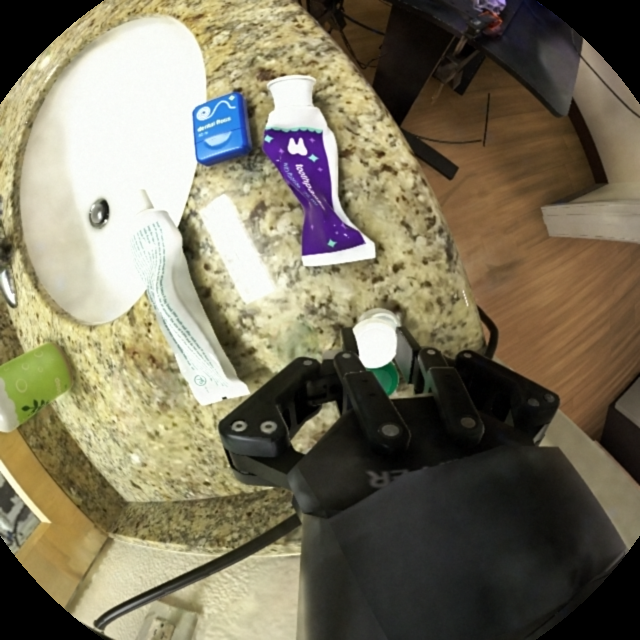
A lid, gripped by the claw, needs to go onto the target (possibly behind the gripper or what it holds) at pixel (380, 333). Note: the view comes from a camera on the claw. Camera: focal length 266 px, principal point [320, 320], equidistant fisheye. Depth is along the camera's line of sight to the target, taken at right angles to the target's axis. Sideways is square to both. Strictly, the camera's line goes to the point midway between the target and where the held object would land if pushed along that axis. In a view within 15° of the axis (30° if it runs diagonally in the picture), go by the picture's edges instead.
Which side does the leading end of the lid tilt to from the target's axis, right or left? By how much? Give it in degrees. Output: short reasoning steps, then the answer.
Leading end at [372, 341]
10 mm back along its center line: [375, 347]
If it were straight, that would be at [374, 347]
The difference has a component of 0.1 px right
At about 1.61 px/mm, that's 0.1 / 1.61 = 0.1 mm
Its back end leans asin(0.1 / 10) = 1° that way, so its leading end points left
Final answer: Left, 1 deg
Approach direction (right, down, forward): [0.05, -0.27, 0.96]
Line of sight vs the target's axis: 21 deg
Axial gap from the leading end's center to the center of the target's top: 7.8 mm
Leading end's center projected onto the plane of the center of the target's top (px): [371, 337]
